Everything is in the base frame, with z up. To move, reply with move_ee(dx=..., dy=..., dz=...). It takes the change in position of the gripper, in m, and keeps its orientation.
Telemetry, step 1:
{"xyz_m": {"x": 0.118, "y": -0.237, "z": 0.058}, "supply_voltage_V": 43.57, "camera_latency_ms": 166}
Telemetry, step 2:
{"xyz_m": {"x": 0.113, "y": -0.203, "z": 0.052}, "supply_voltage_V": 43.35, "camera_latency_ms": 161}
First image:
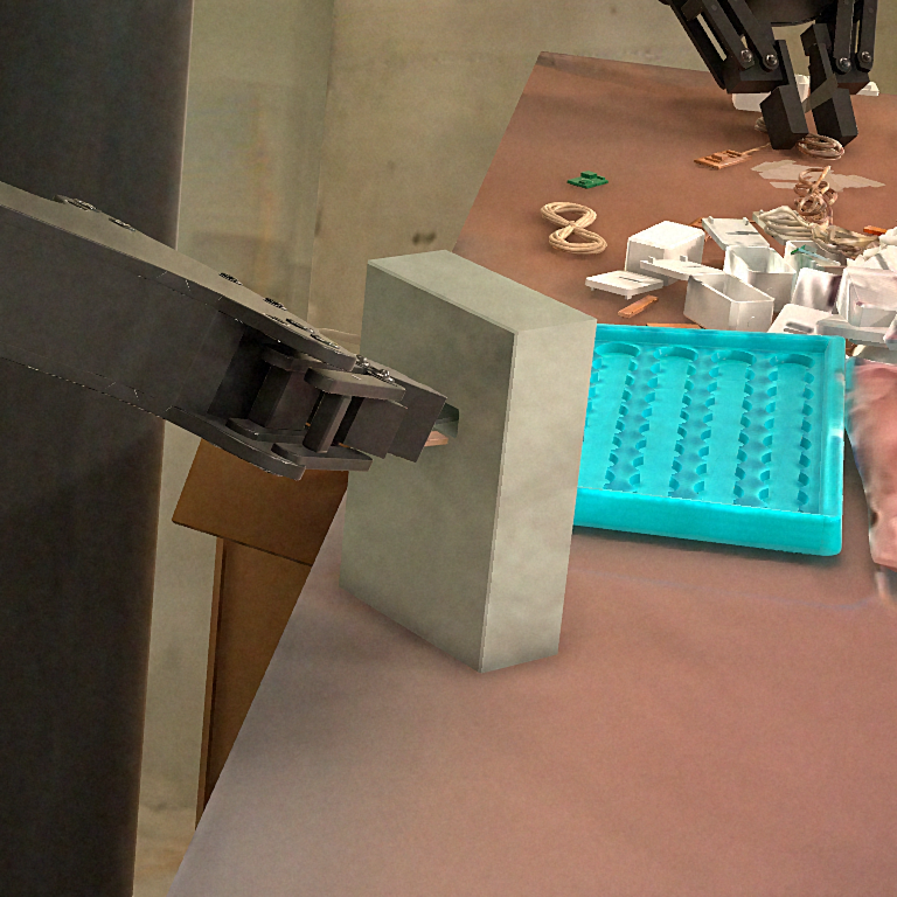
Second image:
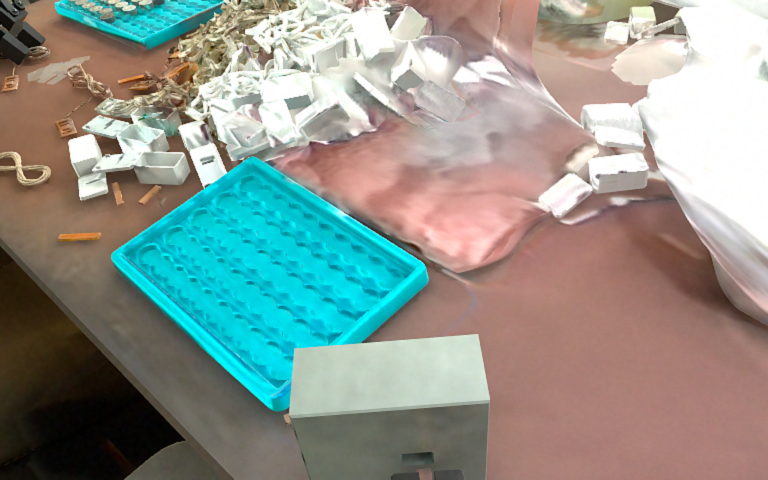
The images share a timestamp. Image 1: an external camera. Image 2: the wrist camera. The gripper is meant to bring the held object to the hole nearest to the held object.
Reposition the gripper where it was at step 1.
move_ee(dx=0.005, dy=-0.034, dz=0.006)
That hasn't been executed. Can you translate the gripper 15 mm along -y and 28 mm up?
move_ee(dx=0.000, dy=-0.015, dz=0.028)
